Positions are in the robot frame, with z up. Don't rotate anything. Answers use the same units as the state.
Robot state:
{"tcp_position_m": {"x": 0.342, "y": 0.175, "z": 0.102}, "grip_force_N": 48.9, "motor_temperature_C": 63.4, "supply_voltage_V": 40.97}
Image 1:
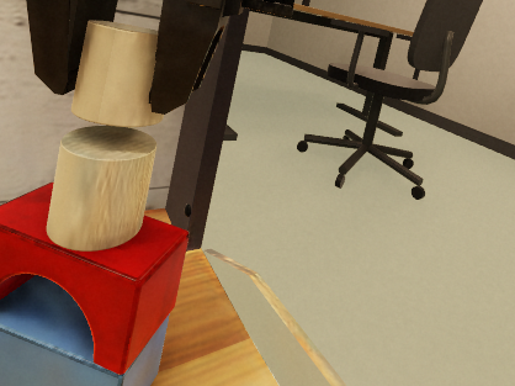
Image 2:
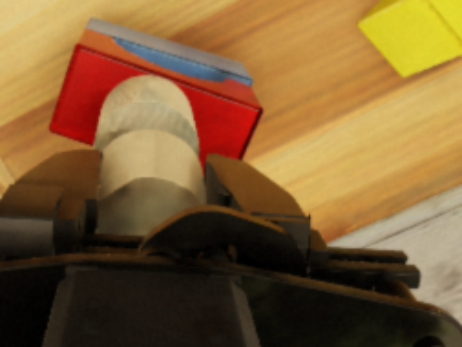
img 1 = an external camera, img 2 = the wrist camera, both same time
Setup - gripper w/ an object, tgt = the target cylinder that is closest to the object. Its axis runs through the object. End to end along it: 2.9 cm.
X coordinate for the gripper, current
0.342
